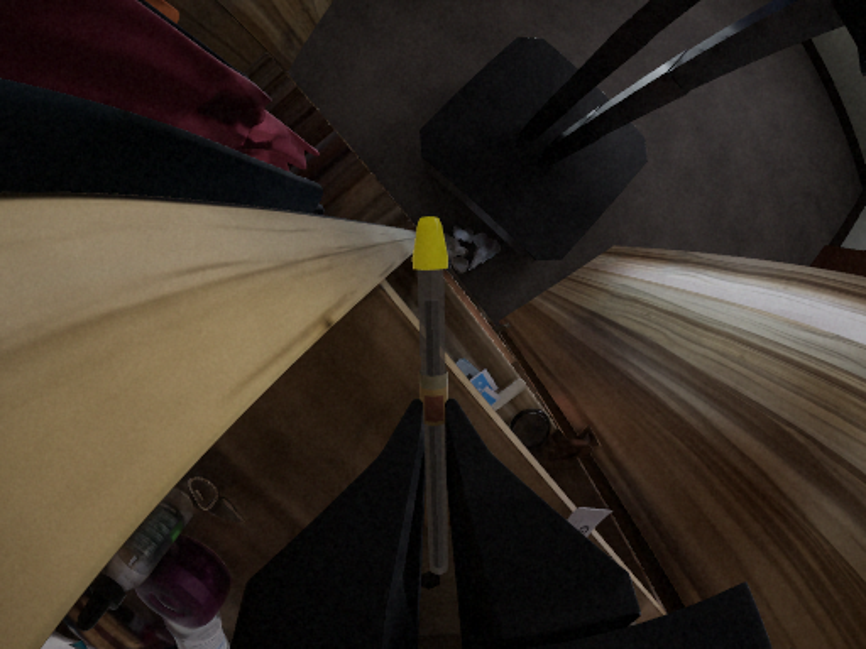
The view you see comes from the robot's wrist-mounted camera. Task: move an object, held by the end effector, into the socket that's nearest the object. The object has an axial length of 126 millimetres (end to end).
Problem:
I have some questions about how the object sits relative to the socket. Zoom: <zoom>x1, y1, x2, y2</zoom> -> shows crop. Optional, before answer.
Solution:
<zoom>350, 479, 520, 649</zoom>
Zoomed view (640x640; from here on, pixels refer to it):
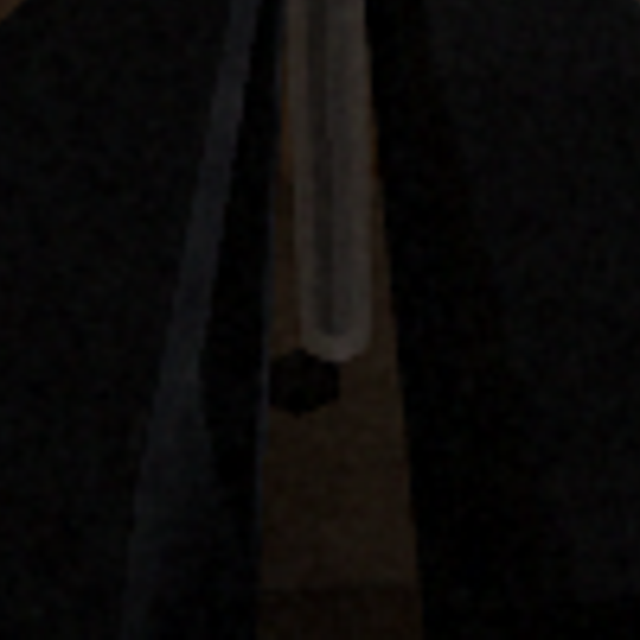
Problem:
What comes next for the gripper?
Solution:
Move the object 4.2 mm to the left and 4.8 mm further from the camera. Then slide it straight in.
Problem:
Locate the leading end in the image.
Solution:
(335, 341)
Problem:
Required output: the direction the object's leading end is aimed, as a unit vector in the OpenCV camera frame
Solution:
[0.03, 0.97, 0.24]
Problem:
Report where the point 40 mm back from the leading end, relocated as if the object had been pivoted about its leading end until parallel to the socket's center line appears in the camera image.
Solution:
(319, 62)
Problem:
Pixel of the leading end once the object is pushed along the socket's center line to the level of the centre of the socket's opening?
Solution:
(339, 411)
